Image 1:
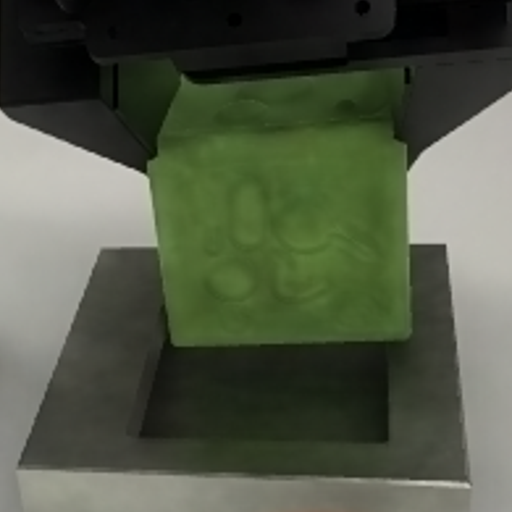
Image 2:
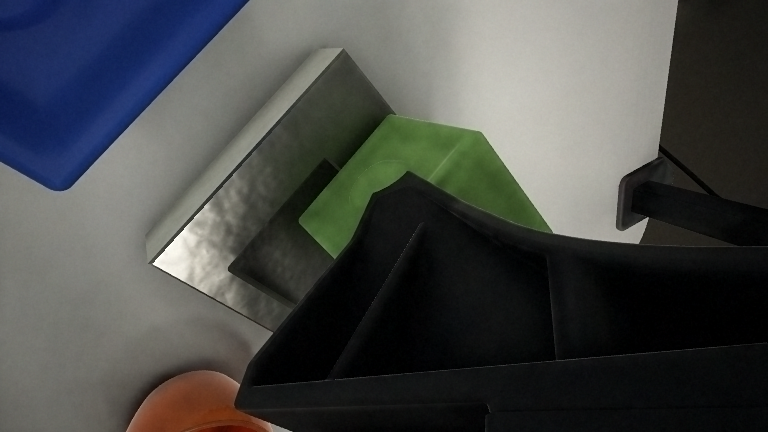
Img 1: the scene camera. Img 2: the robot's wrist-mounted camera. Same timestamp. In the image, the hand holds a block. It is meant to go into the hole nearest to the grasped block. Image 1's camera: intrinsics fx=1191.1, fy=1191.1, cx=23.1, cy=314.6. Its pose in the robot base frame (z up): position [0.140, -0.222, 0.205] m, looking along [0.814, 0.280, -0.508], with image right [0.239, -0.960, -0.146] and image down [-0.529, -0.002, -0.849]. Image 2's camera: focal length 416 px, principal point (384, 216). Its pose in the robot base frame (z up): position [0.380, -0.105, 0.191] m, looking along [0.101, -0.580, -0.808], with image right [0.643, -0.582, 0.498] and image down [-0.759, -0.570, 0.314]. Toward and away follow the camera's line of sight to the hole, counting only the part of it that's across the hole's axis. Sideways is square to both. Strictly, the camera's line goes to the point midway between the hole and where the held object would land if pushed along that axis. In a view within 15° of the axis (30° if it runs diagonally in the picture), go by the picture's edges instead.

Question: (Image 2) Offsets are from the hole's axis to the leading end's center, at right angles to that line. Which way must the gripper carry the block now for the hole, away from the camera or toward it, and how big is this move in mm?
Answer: Toward the camera, 7.3 mm.

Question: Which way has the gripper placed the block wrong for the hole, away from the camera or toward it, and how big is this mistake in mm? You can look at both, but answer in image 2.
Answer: Away from the camera, 7.3 mm.

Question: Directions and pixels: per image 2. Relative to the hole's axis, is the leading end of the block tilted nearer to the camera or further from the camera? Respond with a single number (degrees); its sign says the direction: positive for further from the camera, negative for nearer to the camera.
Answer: 2

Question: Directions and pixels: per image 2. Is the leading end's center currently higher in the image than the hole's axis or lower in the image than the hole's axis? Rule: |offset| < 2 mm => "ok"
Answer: higher

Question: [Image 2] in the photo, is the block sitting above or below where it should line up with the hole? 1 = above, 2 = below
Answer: 1

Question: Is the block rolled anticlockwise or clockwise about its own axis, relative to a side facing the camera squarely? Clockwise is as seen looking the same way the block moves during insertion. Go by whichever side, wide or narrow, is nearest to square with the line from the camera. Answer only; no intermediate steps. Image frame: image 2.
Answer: clockwise

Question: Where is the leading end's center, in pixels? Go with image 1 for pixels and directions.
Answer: (293, 285)

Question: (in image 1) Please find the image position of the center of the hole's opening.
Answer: (263, 366)

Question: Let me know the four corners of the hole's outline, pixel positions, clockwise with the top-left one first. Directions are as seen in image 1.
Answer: (161, 302), (387, 302), (389, 445), (124, 436)

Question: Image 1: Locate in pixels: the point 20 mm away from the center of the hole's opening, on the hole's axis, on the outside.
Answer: (259, 291)

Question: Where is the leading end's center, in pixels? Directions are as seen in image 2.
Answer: (386, 206)

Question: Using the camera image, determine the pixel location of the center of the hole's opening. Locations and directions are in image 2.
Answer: (327, 249)

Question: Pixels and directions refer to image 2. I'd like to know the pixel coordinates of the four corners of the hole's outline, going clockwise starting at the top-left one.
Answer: (327, 153), (408, 234), (327, 332), (225, 269)

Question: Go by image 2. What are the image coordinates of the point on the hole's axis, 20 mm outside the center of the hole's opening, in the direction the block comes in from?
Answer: (348, 270)

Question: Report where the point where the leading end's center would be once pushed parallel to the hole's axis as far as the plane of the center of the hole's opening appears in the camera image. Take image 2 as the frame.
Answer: (381, 203)

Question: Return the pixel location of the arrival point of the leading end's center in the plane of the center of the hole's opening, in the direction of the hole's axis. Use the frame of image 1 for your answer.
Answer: (293, 300)

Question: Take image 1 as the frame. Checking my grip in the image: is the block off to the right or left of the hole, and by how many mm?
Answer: Right, 7.9 mm

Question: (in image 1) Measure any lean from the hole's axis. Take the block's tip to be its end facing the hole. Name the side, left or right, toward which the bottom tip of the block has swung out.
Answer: right

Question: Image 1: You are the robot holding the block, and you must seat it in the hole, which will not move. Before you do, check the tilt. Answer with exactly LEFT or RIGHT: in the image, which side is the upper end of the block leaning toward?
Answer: LEFT
